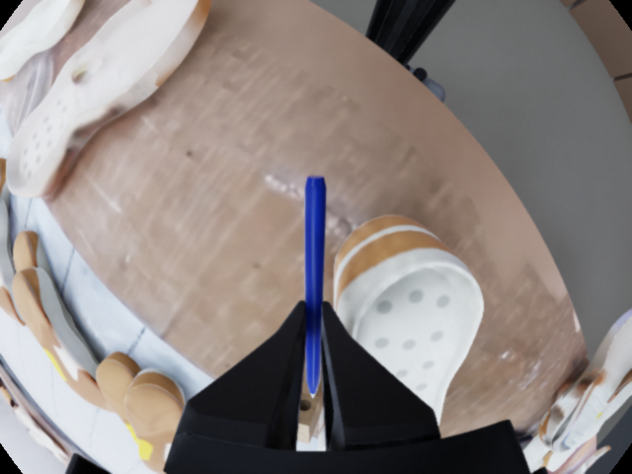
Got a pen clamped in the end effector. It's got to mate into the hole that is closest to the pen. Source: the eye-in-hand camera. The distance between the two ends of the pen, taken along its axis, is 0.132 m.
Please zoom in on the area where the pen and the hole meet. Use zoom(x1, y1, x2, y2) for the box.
zoom(260, 330, 360, 430)
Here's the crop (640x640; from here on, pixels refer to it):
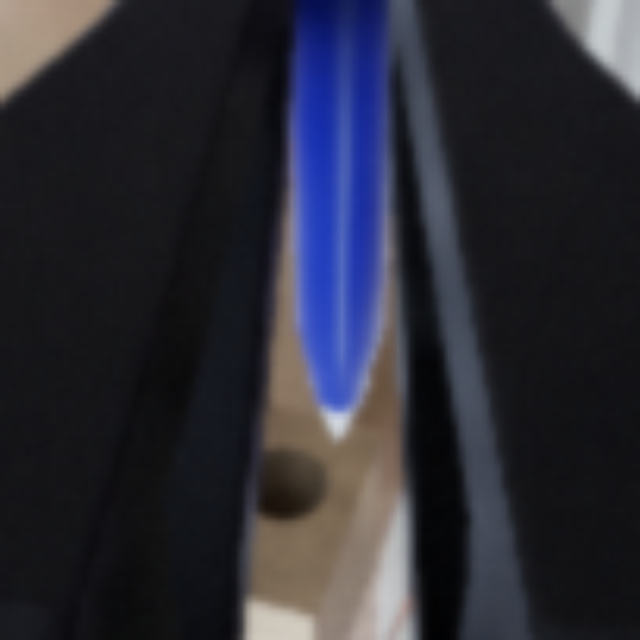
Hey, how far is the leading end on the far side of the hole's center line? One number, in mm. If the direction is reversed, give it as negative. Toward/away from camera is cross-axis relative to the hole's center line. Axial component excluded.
-7
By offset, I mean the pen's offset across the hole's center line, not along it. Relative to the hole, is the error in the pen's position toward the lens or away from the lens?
Toward the lens
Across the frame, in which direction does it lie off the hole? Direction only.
right
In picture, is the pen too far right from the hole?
Yes
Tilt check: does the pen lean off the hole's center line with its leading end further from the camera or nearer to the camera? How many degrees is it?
1 degree nearer
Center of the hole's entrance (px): (284, 483)
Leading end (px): (338, 434)
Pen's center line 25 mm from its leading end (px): (340, 290)
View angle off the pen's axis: 32 degrees
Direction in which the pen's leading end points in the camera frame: [-0.01, 0.92, 0.39]
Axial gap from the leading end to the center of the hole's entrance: 23 mm
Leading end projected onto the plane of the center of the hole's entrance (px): (336, 535)
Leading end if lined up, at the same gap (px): (281, 377)
